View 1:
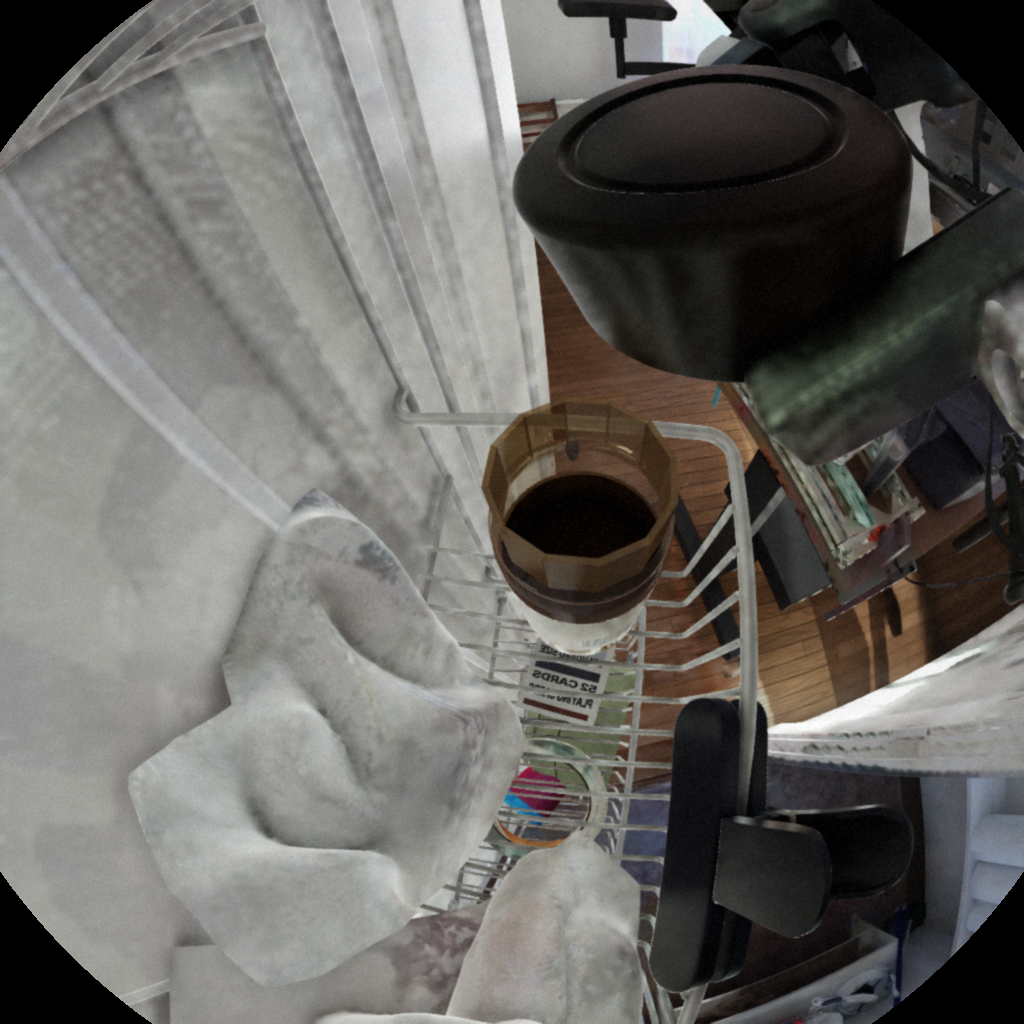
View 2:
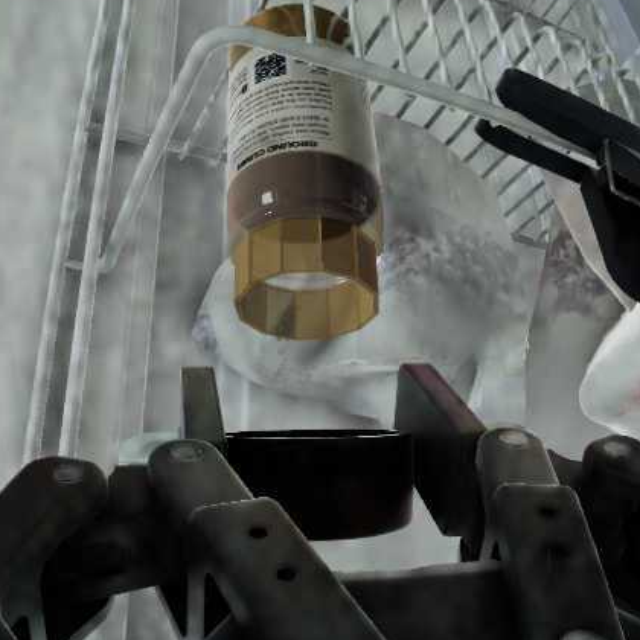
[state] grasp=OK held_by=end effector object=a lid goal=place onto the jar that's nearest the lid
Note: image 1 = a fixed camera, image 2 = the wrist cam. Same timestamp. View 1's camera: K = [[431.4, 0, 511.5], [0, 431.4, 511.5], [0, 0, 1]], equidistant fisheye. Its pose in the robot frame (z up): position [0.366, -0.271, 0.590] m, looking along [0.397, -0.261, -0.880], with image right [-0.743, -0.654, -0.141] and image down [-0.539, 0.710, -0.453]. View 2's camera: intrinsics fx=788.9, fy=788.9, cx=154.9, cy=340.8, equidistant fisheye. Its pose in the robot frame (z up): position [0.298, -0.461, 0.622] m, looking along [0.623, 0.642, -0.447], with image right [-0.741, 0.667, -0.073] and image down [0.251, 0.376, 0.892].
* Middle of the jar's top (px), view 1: [581, 471]
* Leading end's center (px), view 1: [729, 249]
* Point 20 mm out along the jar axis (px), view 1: [580, 401]
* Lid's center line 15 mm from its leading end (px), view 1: [706, 152]
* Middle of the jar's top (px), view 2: [307, 307]
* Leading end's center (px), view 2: [310, 433]
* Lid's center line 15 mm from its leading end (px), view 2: [310, 503]
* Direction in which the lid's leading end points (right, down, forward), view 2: [0.00, -1.00, 0.08]
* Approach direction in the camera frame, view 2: [0.07, -0.89, 0.45]
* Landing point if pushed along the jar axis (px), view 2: [307, 262]
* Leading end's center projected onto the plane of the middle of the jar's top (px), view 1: [682, 439]
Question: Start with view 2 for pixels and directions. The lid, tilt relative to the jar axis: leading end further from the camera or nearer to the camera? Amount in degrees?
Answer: Nearer, 23°
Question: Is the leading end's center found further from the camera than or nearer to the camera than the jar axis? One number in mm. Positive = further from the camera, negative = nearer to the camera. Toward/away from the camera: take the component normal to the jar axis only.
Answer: -22
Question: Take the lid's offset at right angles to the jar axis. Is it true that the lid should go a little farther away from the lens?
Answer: Yes
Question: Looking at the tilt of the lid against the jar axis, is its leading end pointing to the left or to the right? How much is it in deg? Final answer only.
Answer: 0°
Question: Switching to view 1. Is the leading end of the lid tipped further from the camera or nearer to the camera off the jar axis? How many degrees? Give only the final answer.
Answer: Further, 13°
